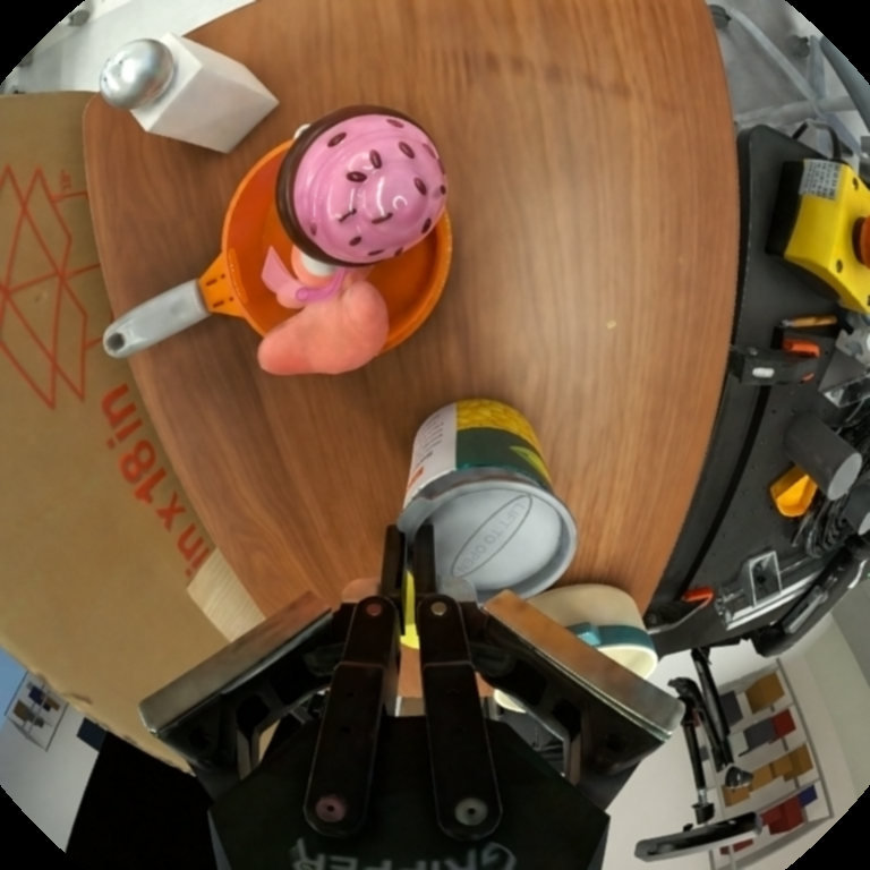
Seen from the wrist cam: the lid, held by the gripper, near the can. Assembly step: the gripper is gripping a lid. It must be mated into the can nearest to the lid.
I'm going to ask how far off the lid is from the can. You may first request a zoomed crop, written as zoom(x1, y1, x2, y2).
zoom(260, 380, 580, 700)
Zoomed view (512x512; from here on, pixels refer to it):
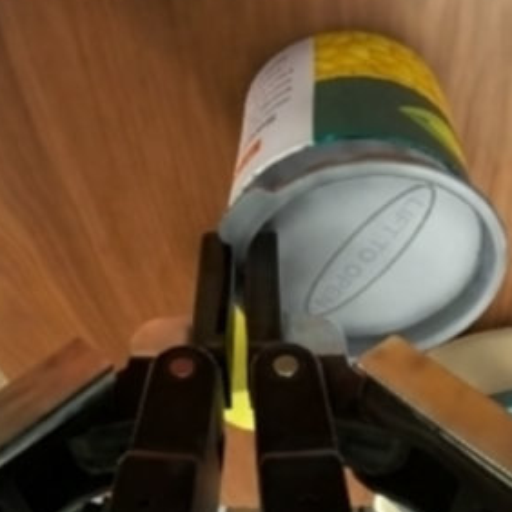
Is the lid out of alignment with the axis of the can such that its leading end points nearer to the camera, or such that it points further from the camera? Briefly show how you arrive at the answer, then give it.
If it were straight, the lid would be seen about 46° from end-on
It's seen about 41° from end-on
Its back end leans 46 - 41 = 5° nearer to the camera, so its leading end points further from the camera
Answer: Further
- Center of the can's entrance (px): (354, 238)
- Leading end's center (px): (366, 254)
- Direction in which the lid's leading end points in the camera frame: [0.04, -0.42, 0.91]
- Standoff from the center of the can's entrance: 5.9 mm
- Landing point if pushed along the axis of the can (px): (365, 237)
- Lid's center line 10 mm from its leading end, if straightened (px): (369, 284)
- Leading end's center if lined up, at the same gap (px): (355, 255)
